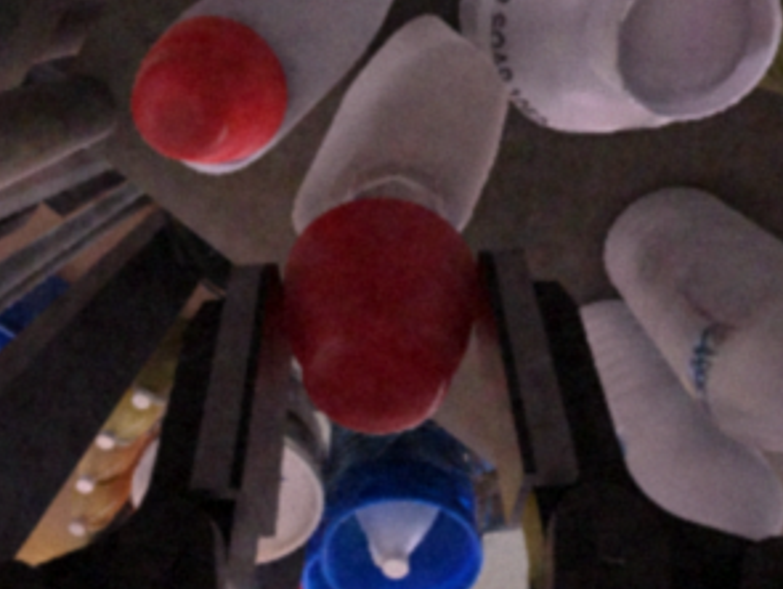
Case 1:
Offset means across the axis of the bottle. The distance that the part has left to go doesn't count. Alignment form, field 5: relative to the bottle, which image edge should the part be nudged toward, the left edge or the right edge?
Right edge

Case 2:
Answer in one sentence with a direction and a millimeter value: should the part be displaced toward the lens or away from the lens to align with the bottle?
It should be displaced 5 mm away from the lens.

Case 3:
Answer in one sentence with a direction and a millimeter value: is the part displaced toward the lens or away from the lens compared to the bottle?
It is displaced 5 mm toward the lens.

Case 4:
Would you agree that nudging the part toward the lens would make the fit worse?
Yes
